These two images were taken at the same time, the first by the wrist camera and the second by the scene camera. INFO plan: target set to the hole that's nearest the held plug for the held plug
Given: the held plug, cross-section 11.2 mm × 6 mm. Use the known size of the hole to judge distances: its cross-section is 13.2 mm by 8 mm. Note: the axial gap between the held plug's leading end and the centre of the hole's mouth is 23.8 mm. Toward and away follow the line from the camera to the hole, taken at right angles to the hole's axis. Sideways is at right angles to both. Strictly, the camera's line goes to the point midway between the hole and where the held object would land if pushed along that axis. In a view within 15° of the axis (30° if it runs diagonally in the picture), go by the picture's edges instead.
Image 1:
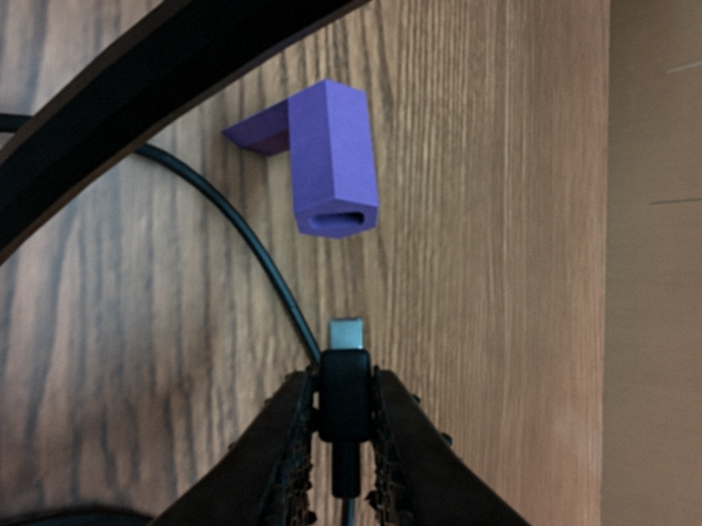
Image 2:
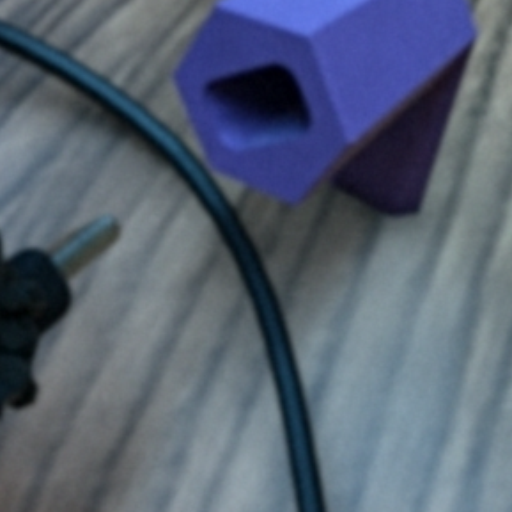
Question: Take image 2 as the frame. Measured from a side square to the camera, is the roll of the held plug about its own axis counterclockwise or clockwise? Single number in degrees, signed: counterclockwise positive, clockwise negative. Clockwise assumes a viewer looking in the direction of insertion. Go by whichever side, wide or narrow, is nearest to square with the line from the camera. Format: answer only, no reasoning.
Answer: -6
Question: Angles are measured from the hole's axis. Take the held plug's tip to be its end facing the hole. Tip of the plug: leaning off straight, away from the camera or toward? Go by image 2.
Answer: Toward
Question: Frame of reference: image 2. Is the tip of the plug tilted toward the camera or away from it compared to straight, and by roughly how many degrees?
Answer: Toward the camera, 4°
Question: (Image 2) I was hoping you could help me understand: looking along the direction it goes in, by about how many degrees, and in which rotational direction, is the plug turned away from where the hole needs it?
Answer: 10° counterclockwise
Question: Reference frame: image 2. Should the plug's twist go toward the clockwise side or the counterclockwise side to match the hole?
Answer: clockwise
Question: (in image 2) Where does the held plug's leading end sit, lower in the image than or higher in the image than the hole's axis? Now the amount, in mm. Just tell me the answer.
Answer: 0 mm
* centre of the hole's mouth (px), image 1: x=337, y=220
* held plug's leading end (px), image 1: x=345, y=317
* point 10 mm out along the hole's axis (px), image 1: x=340, y=259
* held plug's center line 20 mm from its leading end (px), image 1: x=345, y=411
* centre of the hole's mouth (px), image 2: x=255, y=108
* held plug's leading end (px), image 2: x=99, y=231
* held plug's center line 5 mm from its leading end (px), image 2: x=57, y=264
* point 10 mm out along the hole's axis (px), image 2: x=195, y=151
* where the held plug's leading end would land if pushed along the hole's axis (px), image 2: x=256, y=112
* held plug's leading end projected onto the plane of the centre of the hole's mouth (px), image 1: x=337, y=221
